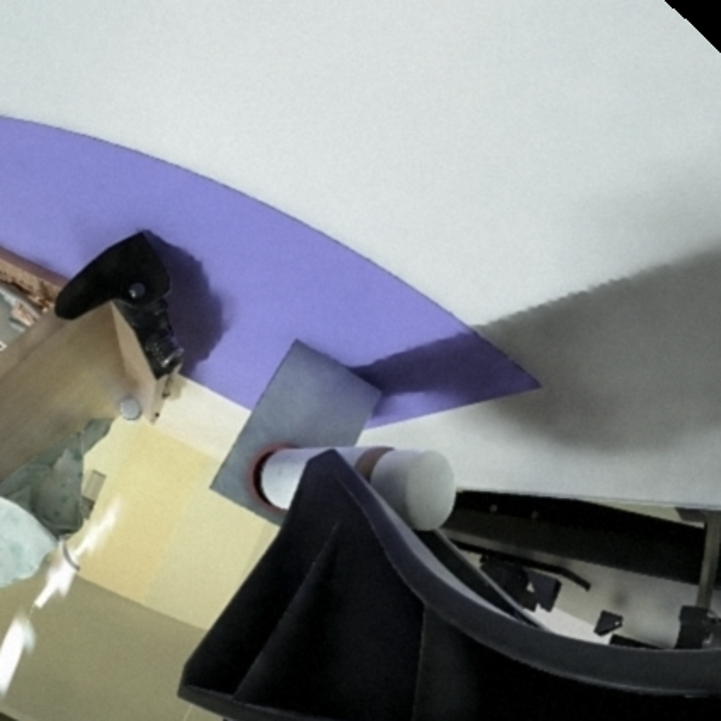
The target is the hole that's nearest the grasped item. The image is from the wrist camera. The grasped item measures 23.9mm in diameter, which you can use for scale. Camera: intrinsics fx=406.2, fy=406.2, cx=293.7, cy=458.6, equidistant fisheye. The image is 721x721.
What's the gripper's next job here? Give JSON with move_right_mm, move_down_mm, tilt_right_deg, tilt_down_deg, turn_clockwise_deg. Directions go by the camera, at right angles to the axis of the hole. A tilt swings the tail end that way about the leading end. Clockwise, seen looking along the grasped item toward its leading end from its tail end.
{"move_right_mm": 0.0, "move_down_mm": -0.3, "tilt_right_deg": -19, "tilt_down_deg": -3, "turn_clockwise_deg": 0}
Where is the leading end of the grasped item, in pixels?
(284,478)
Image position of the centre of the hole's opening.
(282,477)
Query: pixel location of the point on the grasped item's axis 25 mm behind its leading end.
(318,481)
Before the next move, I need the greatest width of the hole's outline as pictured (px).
60
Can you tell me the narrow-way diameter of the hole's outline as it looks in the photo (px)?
58
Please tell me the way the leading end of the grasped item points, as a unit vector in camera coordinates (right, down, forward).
[-0.51, 0.00, 0.86]
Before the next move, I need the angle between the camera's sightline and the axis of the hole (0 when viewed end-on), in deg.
10.5
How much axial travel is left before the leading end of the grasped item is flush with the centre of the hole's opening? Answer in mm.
Hard to tell from nearly end-on: roughly 0 to 6 mm. A look from the side would settle it.
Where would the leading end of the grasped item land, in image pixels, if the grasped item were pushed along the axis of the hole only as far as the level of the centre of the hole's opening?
(282,478)
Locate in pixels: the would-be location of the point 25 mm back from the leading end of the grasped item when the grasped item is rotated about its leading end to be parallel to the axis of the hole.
(297,477)
